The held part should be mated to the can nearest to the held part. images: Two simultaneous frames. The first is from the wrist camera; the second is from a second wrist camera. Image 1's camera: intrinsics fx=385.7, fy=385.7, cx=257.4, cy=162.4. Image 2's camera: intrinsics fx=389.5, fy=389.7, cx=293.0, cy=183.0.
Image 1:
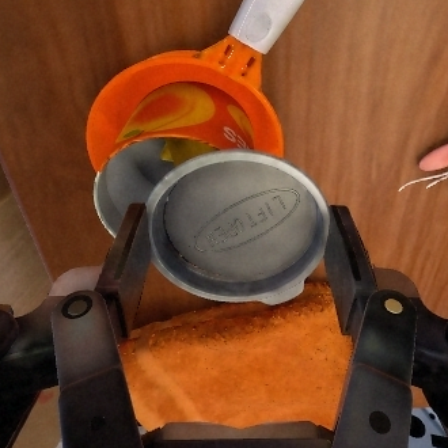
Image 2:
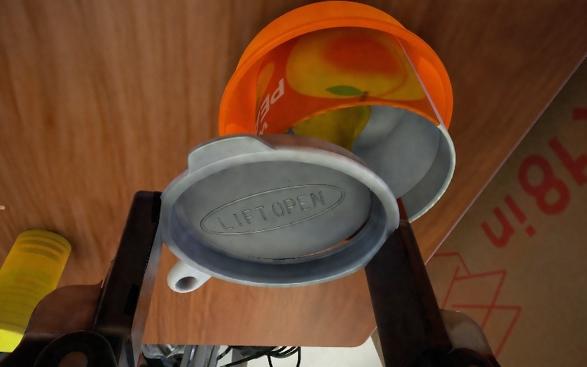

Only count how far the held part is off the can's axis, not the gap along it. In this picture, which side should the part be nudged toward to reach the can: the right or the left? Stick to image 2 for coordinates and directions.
It should be nudged toward the right.

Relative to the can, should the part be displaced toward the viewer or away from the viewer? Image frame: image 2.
Away from the viewer

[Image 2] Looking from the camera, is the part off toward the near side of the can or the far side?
Near side

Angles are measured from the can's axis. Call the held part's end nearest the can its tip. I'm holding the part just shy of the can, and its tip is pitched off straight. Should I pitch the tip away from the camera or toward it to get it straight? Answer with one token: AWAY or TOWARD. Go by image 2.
AWAY

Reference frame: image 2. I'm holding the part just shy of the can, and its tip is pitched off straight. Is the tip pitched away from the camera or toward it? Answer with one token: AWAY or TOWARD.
TOWARD
